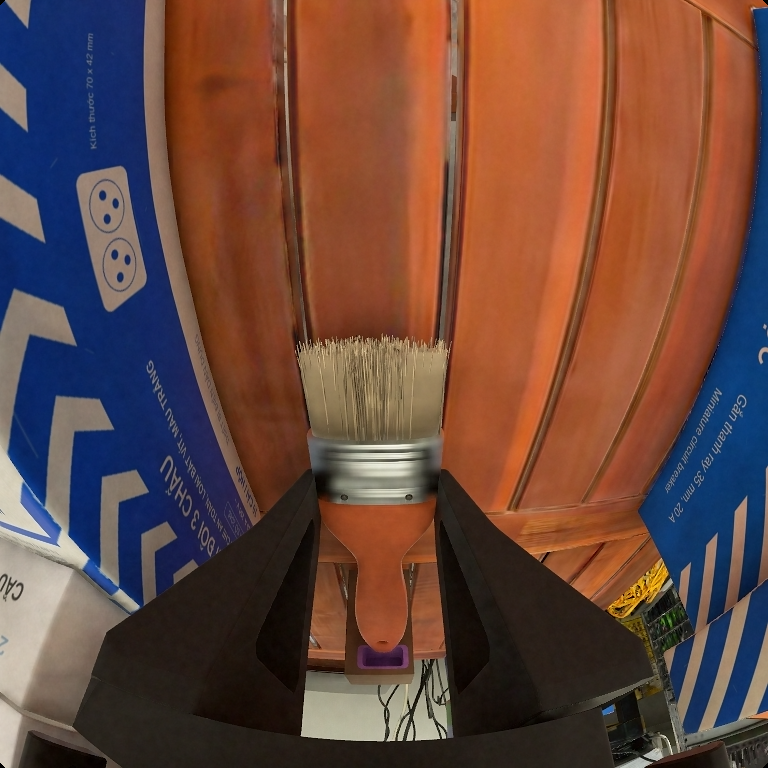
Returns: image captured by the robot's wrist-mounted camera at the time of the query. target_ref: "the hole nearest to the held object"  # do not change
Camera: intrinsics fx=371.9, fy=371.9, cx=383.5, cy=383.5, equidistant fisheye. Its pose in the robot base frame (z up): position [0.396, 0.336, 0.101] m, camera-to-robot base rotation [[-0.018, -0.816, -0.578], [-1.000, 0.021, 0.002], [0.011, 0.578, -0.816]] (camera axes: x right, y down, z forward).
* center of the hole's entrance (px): [382, 656]
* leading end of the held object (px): [383, 647]
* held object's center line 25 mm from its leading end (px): [382, 627]
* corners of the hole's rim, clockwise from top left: [362, 647], [402, 647], [403, 665], [362, 666]
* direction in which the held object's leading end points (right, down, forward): [0.01, 0.89, 0.45]

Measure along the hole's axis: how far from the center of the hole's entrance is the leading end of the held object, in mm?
Can't tell exactly when looking along the axis: about 0 to 20 mm. A look from the side would help.
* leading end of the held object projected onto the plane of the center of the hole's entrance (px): [383, 649]

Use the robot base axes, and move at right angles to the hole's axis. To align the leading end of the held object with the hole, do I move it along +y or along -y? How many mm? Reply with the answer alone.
0.3 mm +y

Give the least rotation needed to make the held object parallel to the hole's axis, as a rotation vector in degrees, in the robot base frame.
[0, -9, 0]

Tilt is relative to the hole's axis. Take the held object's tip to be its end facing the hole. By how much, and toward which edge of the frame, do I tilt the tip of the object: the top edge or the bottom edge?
9° toward the top edge

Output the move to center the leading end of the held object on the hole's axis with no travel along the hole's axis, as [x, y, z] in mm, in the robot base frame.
[0.0, 0.3, 4.3]

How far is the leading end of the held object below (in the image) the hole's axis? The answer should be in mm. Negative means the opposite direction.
-4.3

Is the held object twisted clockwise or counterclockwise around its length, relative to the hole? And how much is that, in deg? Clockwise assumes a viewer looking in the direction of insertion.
1° clockwise
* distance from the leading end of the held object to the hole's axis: 4.3 mm
